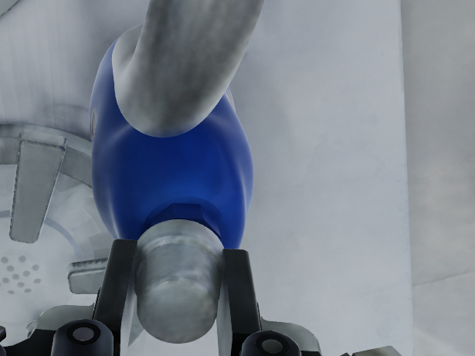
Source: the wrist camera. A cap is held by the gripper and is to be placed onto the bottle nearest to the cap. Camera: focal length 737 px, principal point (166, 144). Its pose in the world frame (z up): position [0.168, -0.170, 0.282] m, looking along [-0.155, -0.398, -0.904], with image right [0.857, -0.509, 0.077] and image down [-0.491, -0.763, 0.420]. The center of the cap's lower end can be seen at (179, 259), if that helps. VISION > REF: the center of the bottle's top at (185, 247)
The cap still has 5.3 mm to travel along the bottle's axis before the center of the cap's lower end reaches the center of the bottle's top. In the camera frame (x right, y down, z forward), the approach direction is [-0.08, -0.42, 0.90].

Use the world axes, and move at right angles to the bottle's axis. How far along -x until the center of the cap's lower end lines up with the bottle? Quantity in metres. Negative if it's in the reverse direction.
-0.0020

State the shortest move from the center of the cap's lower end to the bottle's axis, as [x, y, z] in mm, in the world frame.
[2.0, -1.1, 0.0]

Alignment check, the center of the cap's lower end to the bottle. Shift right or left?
Right

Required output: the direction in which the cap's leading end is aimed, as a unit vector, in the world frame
[0.09, -0.07, -0.99]

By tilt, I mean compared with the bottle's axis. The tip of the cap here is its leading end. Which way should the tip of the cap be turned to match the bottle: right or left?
Left

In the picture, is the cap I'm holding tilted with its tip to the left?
No

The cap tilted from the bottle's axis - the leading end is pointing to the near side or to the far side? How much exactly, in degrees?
2° to the far side

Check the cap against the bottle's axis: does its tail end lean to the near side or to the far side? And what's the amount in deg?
2° to the near side

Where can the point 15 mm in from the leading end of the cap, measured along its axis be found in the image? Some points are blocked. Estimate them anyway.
(178, 292)

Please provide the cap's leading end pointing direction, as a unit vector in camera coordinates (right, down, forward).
[0.03, -0.41, 0.91]

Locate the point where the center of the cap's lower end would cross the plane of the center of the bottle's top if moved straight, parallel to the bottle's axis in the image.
(177, 248)

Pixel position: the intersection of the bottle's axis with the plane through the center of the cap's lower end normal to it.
(187, 258)

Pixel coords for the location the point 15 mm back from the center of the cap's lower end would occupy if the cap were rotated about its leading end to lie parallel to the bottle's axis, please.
(184, 293)
